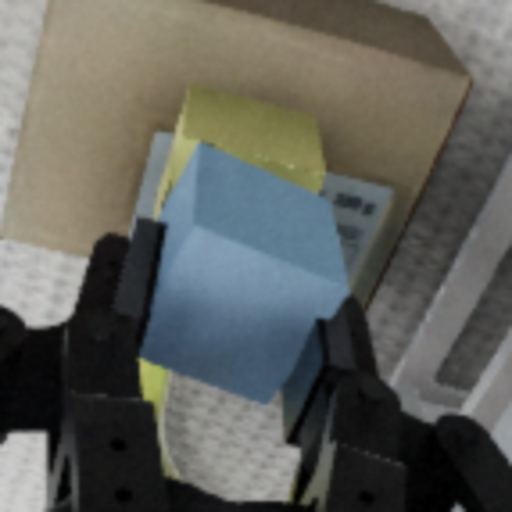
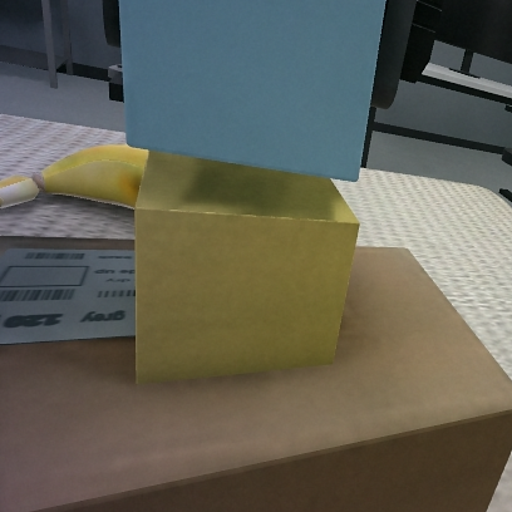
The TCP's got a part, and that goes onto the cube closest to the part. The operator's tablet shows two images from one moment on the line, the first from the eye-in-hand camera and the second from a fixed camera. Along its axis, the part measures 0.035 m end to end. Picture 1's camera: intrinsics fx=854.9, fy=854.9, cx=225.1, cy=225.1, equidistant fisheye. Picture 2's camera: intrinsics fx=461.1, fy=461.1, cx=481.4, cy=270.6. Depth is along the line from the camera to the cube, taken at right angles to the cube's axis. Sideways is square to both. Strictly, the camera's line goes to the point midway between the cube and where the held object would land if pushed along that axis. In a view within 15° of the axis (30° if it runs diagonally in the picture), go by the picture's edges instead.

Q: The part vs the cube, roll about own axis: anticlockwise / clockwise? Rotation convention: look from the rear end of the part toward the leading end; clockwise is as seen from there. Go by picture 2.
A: Clockwise
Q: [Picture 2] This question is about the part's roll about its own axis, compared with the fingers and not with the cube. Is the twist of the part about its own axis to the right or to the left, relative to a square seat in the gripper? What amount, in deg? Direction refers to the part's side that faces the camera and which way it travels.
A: Left, 11°
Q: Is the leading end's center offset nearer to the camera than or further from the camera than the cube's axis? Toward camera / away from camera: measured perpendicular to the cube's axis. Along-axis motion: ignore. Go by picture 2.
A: Nearer
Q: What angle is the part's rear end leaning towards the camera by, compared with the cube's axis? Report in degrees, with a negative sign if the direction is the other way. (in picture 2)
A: -1
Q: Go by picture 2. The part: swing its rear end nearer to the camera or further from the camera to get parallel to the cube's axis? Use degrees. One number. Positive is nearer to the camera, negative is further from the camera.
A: 1
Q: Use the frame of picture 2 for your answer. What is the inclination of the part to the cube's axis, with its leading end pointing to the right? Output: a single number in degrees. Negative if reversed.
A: 1
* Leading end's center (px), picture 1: [232, 228]
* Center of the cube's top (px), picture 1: [233, 218]
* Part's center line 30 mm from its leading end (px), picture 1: [233, 307]
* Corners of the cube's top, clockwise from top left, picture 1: [181, 135], [327, 174], [279, 293], [144, 259]
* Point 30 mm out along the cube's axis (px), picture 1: [233, 289]
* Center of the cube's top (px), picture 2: [250, 181]
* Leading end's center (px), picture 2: [260, 142]
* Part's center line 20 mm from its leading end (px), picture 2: [267, 28]
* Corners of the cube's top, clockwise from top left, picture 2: [147, 142], [322, 165], [361, 223], [133, 207]
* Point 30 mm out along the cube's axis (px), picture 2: [263, 17]
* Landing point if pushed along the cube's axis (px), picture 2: [257, 185]
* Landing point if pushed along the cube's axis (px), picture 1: [232, 210]
